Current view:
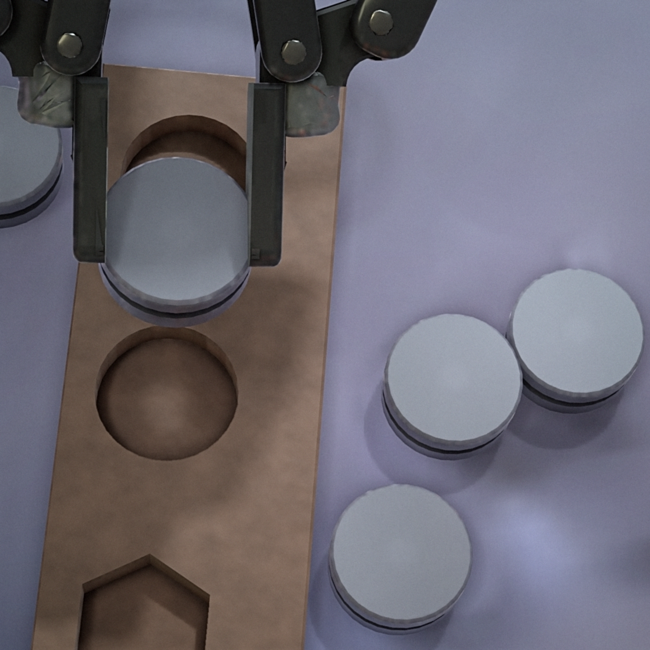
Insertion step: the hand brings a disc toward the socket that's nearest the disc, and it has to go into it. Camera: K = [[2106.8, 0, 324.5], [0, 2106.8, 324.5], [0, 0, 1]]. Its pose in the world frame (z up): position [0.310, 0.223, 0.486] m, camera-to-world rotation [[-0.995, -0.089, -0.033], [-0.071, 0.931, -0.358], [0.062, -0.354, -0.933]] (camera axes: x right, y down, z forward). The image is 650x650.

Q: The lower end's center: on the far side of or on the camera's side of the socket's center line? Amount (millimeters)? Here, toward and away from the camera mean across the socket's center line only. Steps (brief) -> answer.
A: Lower end at (174, 257), socket at (166, 392)
Gap along the axis ≈ 60.3 mm
Pushed straight in, it lands at (175, 351)
Its miss has a component of 40.0 px away from the camera
Scale that way ≈ 3.86 px/mm
Offset = 40.0 / 3.86 = 10.4 mm
Answer: 10.4 mm to the far side

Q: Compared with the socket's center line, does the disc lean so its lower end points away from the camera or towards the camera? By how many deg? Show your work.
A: Lower end at (174, 257)
10 mm back along its center line: (176, 239)
If it were straight, that would be at (174, 239)
The difference has a component of 0.1 px towards the camera
At about 4.31 px/mm, that's 0.1 / 4.31 = 0.0 mm
Its upper end leans asin(0.0 / 10) = 0° that way
Answer: 0°

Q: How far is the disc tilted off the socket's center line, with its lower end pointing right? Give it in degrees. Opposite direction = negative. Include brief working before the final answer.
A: Lower end at (174, 257)
10 mm back along its center line: (176, 239)
If it were straight, that would be at (174, 239)
The difference has a component of 1.6 px right
At about 4.69 px/mm, that's 1.6 / 4.69 = 0.3 mm
Its upper end leans asin(0.3 / 10) = 2° that way, so its lower end points left
Answer: -2

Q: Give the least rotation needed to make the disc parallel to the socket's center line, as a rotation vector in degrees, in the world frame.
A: [0, 2, 0]

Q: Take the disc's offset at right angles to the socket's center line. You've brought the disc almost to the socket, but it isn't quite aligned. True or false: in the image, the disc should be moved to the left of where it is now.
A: True

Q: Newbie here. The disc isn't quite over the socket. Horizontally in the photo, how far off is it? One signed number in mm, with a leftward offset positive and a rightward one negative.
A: -2.4 mm

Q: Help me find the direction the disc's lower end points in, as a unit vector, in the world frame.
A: [0.03, 0.00, -1.00]

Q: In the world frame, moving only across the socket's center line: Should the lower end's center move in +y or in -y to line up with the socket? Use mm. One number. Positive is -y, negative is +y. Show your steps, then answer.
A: Move right ≈ -2.4 mm, along [-0.99, -0.11, 0.00]
Move away from the camera ≈ -10.4 mm, along [0.11, -0.99, 0.00]
y: -2.4 × -0.11 + -10.4 × -0.99 = 10.6 mm
Answer: -10.6
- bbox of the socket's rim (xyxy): [94, 324, 238, 460]
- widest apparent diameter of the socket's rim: 144 px
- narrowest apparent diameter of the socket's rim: 135 px
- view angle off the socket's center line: 19°
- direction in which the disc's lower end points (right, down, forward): [-0.10, 0.35, 0.93]
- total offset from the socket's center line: 10.6 mm
